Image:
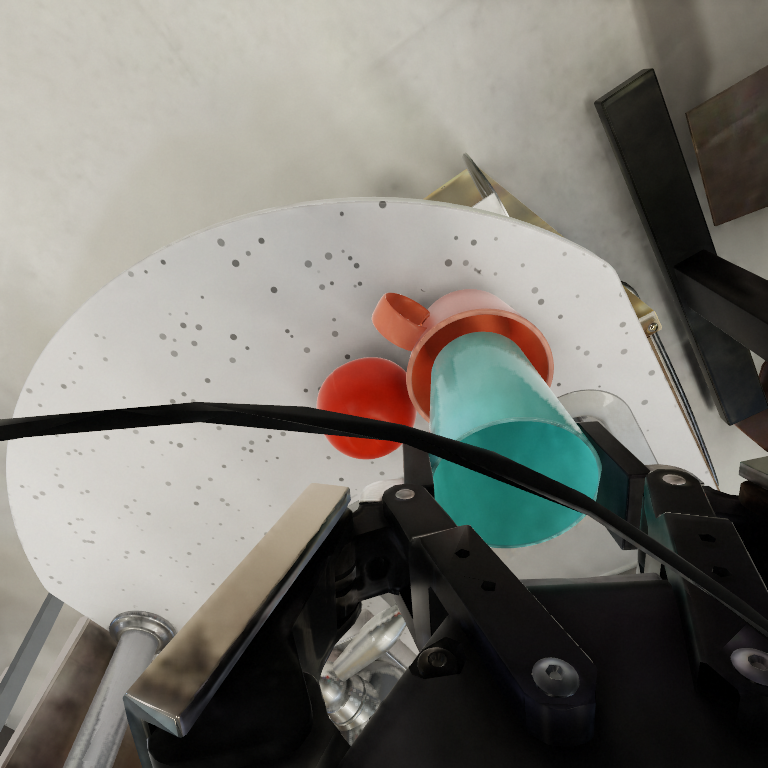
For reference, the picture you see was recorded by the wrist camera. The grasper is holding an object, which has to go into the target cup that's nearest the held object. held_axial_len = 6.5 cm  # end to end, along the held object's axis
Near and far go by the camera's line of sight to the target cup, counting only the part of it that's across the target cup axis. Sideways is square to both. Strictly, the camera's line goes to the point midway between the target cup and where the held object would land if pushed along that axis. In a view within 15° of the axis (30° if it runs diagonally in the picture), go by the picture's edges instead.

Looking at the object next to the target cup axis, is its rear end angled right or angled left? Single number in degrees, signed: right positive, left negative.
-0.6
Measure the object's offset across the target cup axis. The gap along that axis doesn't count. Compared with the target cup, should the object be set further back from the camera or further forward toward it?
Further back
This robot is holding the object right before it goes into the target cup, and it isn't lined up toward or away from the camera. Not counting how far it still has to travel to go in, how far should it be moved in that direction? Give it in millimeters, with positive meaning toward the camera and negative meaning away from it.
-3.6 mm
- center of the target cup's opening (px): (479, 378)
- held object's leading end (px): (478, 373)
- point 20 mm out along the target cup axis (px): (488, 405)
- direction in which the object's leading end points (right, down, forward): [0.01, -0.52, 0.86]
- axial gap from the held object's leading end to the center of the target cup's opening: 0.0020 m
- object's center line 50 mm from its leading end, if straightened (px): (503, 453)
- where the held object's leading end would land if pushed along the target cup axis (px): (477, 370)
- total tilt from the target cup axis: 0.8 degrees
